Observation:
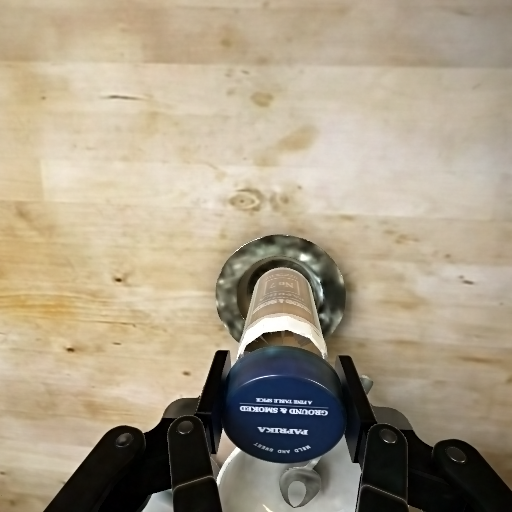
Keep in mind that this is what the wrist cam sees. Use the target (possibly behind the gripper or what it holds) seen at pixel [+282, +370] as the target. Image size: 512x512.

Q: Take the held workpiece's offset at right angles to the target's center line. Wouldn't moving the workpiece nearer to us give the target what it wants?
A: Yes
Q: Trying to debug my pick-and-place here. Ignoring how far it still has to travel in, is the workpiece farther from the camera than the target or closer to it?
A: Farther
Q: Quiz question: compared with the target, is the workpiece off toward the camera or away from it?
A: Away from it
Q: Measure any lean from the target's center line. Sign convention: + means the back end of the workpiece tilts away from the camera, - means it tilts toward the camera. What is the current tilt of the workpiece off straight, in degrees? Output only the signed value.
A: +10
